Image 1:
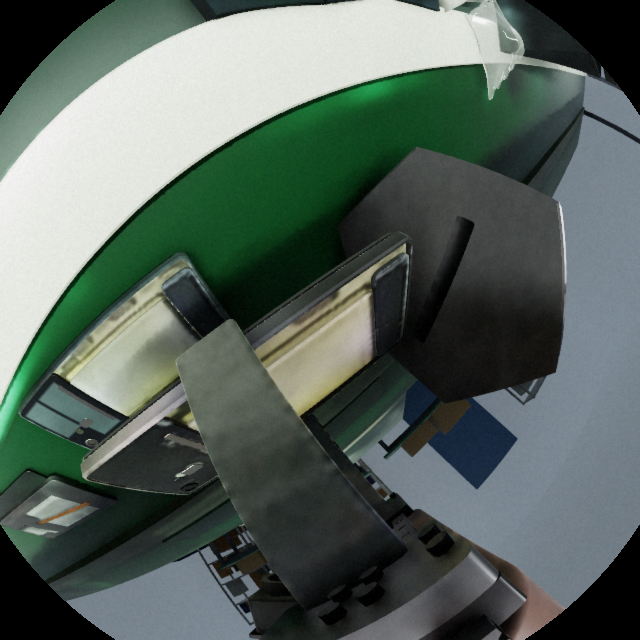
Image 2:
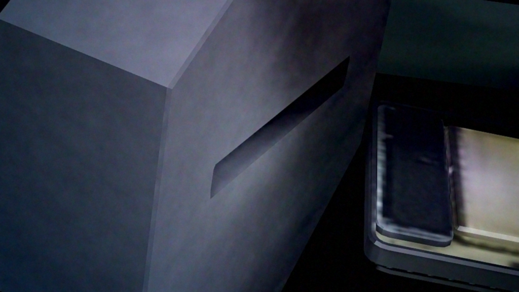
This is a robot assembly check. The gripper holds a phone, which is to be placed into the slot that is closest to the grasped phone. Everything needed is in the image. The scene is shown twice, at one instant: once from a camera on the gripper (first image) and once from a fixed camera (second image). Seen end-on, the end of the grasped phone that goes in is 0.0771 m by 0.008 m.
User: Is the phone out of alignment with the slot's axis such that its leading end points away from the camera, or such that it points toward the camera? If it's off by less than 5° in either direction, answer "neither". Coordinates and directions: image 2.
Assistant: toward
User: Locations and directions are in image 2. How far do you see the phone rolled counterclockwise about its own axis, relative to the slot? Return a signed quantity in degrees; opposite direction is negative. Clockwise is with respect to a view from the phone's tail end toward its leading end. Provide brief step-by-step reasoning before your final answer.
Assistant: Across its leading end, its midline runs from (363, 187) to (369, 162)
Matched to the slot, that would run from (363, 187) to (369, 163)
So it's rolled about 1° clockwise
Answer: -1
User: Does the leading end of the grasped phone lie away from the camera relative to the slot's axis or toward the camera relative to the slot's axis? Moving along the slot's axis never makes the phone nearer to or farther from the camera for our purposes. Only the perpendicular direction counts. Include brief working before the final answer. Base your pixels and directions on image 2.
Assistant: Image 2: leading end at (366, 175), slot at (285, 121)
Image 1: leading end at (403, 293), slot at (440, 286)
Let g be the gap along the axis, d the offset away from image 2's camera, and s the offset downward in image 2
s ≈ 5.2 mm
In image 2 it looks 25.7 mm out along the axis: 0.94 g + 0.34 d = 25.7
In image 1 it looks 18.0 mm out along the axis: 0.52 g + 0.85 d + 0.06 s = 18.0
Solving: g = 25.4 mm, d = 5.2 mm
Answer: away
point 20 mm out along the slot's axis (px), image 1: (422, 295)
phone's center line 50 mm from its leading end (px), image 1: (323, 356)
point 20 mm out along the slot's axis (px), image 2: (350, 147)
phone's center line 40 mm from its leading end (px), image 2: (510, 203)
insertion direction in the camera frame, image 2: [-0.87, -0.36, 0.35]
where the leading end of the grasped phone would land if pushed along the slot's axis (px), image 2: (284, 141)
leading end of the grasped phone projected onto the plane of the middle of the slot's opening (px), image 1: (429, 282)
